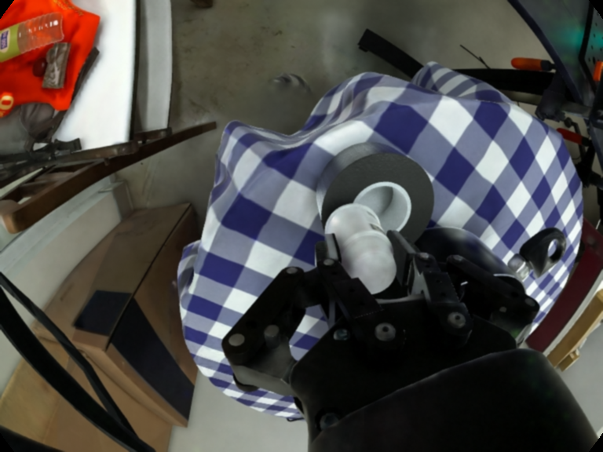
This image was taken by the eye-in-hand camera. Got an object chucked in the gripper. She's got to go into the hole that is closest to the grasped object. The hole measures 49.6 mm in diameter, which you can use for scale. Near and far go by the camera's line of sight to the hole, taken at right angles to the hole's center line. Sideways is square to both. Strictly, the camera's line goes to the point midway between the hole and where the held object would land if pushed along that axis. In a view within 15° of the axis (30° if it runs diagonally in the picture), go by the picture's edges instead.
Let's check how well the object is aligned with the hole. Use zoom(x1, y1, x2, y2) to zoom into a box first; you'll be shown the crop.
zoom(240, 160, 430, 350)
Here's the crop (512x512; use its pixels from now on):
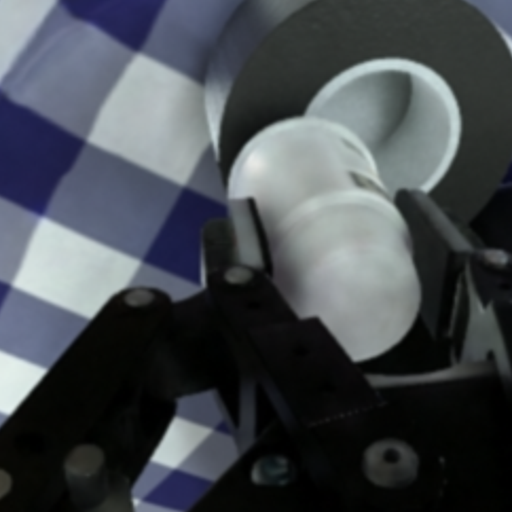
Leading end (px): (303, 189)
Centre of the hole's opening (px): (380, 141)
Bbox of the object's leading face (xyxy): [227, 116, 375, 257]
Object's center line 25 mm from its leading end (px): (318, 223)
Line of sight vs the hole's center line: 33 degrees
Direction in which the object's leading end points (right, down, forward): [0.02, -0.34, 0.94]
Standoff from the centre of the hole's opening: 16 mm
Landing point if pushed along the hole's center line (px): (292, 163)
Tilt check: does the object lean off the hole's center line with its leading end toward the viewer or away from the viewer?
Away
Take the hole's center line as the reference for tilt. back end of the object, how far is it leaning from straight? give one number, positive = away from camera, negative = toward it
-10°
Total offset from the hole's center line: 30 mm
